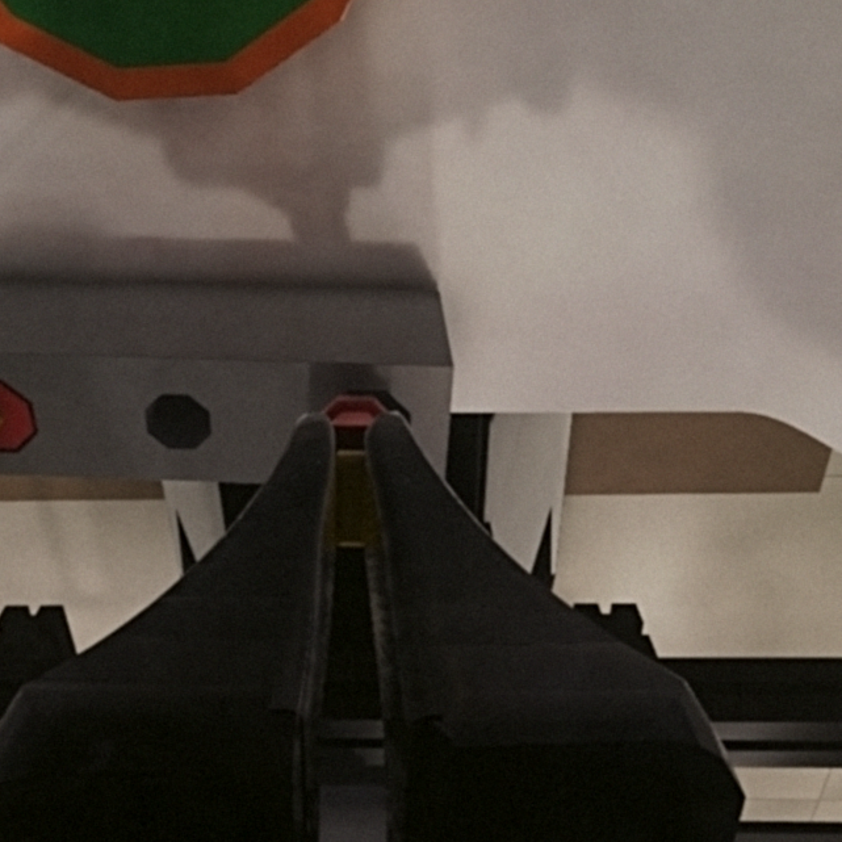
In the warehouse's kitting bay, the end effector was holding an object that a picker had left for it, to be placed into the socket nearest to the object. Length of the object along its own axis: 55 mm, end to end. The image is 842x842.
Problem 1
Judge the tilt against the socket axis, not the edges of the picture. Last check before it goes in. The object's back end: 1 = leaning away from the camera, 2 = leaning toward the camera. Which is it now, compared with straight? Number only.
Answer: 2
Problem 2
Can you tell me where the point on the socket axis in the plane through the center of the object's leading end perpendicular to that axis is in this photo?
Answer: (366, 443)
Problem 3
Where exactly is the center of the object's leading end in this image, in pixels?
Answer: (355, 435)
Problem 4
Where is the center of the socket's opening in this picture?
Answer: (366, 428)
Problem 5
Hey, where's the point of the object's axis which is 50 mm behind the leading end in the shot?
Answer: (351, 494)
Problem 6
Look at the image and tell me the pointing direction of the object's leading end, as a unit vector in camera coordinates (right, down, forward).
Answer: [0.01, -0.01, 1.00]
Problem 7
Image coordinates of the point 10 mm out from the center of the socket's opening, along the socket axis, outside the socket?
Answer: (365, 453)
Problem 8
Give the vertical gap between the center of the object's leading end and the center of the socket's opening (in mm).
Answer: 6.3 mm
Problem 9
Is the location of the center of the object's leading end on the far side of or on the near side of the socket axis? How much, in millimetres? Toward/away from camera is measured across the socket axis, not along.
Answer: Near side, 2.1 mm
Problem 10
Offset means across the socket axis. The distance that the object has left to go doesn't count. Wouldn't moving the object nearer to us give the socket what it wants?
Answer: No
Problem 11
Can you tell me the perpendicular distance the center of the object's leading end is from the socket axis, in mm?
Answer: 3.4 mm
